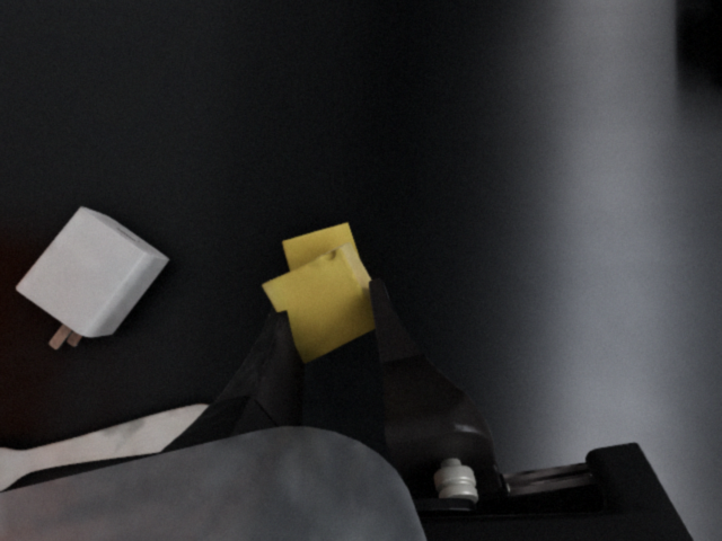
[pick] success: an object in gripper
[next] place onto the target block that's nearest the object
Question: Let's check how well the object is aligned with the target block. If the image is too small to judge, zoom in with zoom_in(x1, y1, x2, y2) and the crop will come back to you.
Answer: zoom_in(210, 170, 480, 440)
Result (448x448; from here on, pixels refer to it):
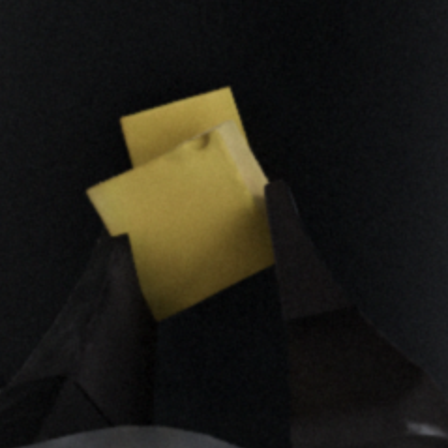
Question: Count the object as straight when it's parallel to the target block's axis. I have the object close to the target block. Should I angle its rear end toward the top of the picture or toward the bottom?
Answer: Top
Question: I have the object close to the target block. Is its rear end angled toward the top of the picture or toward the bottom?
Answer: Bottom
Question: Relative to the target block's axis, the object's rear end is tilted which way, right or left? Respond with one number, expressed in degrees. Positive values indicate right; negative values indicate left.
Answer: -9
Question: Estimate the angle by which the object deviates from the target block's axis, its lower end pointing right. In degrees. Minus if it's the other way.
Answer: 9
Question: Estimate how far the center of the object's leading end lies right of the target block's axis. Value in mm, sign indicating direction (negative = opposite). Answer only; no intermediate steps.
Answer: 6.0
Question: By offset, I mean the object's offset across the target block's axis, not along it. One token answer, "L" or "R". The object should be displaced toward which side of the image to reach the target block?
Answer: L
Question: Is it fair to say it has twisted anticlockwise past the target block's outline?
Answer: Yes
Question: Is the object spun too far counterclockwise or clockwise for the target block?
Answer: Counterclockwise
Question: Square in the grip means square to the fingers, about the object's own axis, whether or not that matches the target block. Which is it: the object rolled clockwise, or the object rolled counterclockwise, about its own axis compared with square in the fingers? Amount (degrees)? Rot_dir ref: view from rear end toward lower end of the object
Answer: 14 deg counterclockwise
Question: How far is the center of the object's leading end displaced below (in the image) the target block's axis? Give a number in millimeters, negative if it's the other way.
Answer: 13.2
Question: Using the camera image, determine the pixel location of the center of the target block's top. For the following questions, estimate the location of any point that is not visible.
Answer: (190, 156)
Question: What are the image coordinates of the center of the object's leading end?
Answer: (210, 200)
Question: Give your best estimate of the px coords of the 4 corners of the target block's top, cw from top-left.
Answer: (118, 116), (230, 85), (263, 196), (149, 229)
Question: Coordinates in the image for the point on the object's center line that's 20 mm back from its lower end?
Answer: (196, 214)
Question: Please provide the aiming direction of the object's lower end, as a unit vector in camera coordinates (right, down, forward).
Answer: [0.11, -0.12, 0.99]
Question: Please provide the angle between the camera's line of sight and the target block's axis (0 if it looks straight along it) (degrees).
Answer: 7
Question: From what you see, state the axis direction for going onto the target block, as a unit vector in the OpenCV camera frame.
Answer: [-0.04, 0.09, 0.99]
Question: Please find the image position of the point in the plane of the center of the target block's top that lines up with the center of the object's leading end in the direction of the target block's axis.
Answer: (210, 201)
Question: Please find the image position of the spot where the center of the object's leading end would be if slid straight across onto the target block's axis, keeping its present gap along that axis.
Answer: (189, 153)
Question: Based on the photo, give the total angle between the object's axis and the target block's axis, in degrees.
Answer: 15
